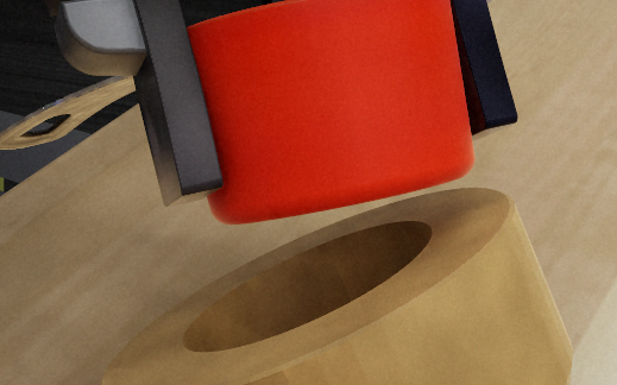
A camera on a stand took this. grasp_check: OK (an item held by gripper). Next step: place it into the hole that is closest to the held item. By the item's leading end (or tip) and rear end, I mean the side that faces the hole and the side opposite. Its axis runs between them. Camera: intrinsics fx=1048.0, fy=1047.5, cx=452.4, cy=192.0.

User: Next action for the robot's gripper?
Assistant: Tilt the item's rear end 12.6° left and 7.2° toward the camera, pivoting on its leading end. Move the item 13 mm left and 4 mm away from the camera. Then push it straight in.
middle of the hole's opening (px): [308, 281]
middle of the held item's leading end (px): [347, 199]
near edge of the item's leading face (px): [360, 205]
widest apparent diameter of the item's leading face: 262 px
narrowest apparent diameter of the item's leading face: 15 px
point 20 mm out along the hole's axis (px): [265, 189]
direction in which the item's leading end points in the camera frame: [0.19, 0.98, 0.07]
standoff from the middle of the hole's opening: 13 mm
